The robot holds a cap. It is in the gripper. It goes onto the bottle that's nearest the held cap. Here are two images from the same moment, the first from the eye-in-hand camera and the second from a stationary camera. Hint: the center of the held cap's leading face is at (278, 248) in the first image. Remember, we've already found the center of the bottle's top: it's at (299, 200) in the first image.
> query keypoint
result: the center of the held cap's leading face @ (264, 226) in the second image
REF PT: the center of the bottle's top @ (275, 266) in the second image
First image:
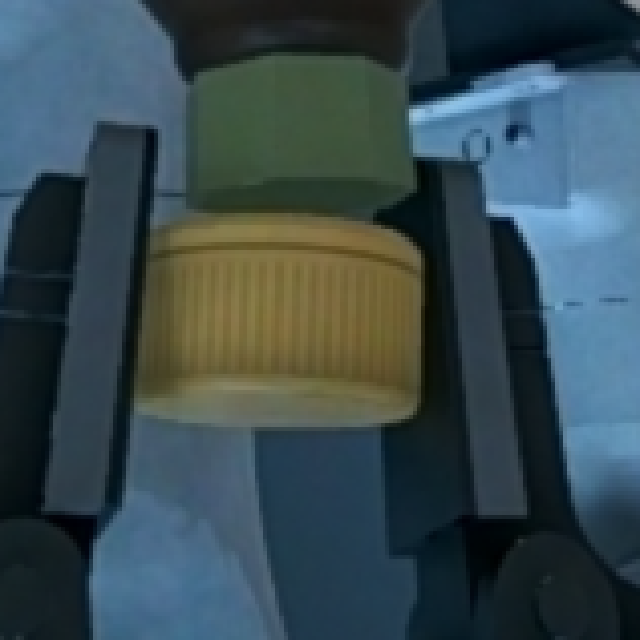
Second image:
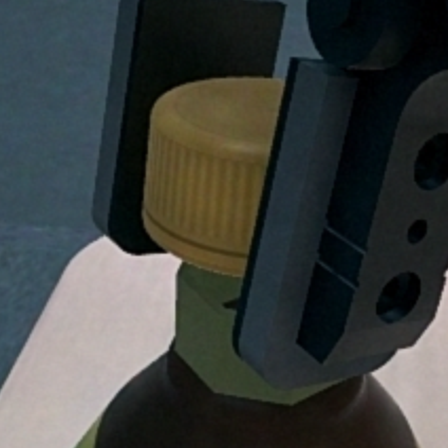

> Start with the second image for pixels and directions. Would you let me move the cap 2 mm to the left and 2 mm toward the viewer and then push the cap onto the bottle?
No. That move goes the wrong way. Swing the cap's tail end 7 degrees toward the viewer, pivoting on its leading end. Shift the cap 2 mm to the right and 2 mm toward the viewer. Then push it straight on.
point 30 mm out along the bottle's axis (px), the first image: (312, 507)
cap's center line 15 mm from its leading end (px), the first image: (271, 398)
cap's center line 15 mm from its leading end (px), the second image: (272, 120)
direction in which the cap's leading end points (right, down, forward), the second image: [-0.12, 0.90, 0.42]
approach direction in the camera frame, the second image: [-0.13, 0.84, 0.53]
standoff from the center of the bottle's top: 5 mm
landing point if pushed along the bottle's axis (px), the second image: (262, 257)
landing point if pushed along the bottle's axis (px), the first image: (277, 200)

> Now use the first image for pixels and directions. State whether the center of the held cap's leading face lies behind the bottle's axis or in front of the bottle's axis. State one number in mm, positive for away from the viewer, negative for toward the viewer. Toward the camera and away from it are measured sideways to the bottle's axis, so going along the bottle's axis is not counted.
0
